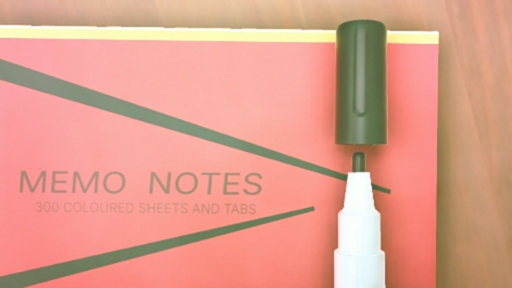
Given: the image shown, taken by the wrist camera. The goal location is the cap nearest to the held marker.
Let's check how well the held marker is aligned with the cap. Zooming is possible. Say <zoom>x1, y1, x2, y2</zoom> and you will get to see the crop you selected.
<zoom>300, 120, 420, 240</zoom>
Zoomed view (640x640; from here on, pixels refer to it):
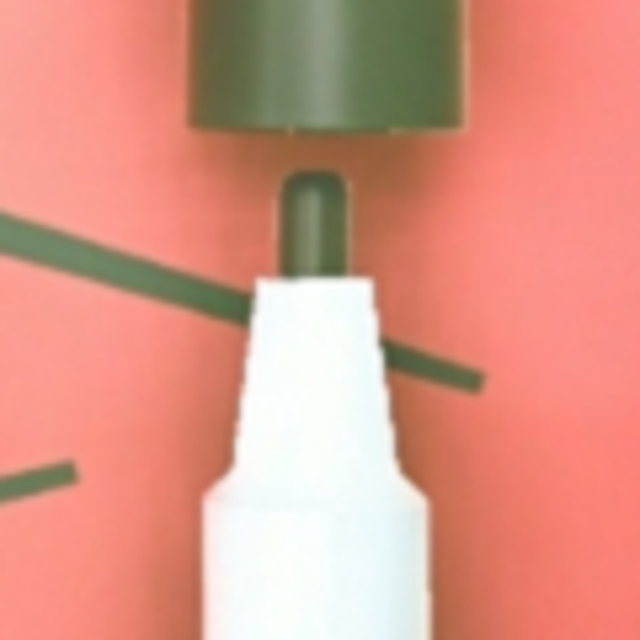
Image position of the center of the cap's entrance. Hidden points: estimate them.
(323, 132)
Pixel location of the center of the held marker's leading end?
(313, 170)
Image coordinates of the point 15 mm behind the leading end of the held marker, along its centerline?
(314, 443)
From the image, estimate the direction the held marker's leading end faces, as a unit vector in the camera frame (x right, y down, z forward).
[0.00, -1.00, 0.01]
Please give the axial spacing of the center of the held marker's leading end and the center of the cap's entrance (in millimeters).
2.1
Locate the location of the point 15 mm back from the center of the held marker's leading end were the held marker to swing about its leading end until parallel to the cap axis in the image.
(311, 443)
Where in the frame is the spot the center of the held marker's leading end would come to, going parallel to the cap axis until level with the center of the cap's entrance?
(313, 132)
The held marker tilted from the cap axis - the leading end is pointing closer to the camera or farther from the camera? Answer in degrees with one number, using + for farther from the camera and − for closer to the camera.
0
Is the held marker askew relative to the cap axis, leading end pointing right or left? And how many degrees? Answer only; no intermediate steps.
1 degree left
